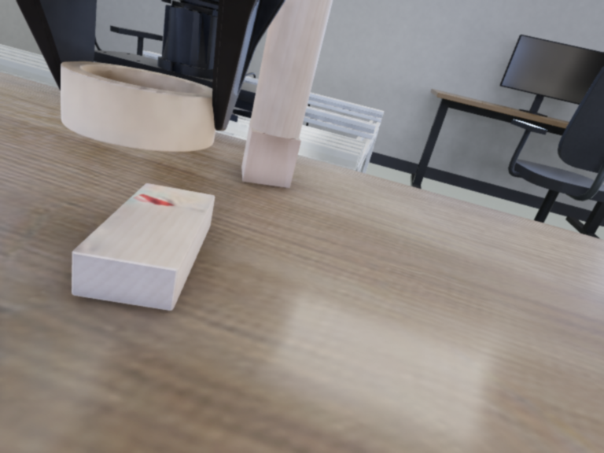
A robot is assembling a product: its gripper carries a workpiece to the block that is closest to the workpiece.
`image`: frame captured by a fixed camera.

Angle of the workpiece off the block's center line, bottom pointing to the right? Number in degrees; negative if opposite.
-1
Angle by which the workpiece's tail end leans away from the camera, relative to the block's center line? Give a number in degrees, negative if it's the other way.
1
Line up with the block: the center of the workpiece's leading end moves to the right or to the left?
right
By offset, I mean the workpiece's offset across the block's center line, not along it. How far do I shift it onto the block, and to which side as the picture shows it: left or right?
6.4 mm to the right
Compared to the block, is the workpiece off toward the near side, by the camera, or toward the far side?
Toward the near side, 4.9 mm.
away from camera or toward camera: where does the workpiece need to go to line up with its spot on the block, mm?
away from camera, 4.9 mm
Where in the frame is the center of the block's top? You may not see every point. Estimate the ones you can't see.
[158, 217]
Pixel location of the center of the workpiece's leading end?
[142, 130]
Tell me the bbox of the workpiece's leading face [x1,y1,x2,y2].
[61, 111, 213, 152]
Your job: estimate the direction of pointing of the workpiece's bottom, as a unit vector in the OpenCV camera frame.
[-0.23, 0.89, 0.39]
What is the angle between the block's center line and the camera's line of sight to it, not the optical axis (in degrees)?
65°
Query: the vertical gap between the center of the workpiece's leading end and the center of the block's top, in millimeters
30.7 mm
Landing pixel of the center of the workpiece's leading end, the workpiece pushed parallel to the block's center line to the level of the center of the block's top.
[138, 222]
